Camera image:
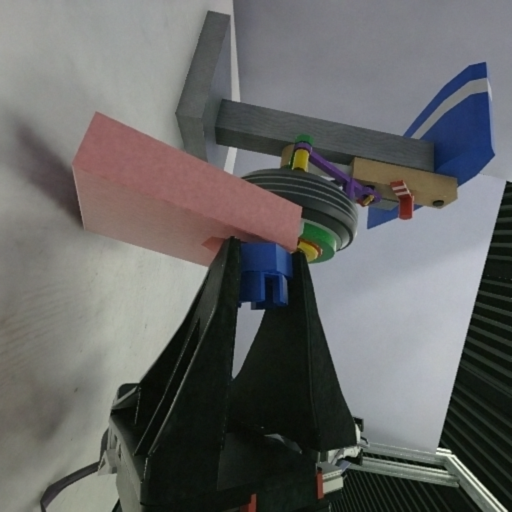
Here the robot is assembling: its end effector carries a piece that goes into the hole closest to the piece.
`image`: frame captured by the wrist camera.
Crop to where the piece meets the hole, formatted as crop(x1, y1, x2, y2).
crop(190, 180, 420, 410)
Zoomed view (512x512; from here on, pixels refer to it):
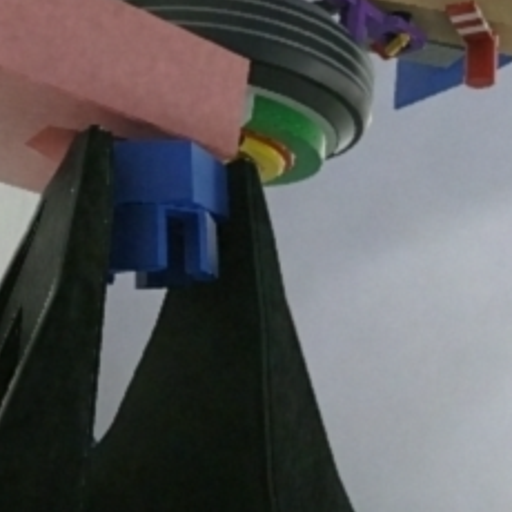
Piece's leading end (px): [147, 166]
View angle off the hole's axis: 72 degrees
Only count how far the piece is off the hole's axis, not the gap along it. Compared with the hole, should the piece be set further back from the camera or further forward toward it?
Further back
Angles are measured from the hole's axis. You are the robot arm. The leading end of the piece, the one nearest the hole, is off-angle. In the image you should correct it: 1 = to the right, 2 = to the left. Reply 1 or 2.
1
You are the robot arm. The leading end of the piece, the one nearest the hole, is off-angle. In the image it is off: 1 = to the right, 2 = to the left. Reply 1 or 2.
2
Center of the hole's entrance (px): [93, 155]
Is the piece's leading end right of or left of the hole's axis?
Right
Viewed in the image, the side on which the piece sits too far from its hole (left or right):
Right
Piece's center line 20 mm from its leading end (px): [148, 259]
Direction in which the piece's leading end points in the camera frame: [-0.01, -0.94, 0.33]
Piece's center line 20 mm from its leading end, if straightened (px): [130, 258]
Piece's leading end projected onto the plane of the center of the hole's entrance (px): [153, 135]
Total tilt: 11 degrees
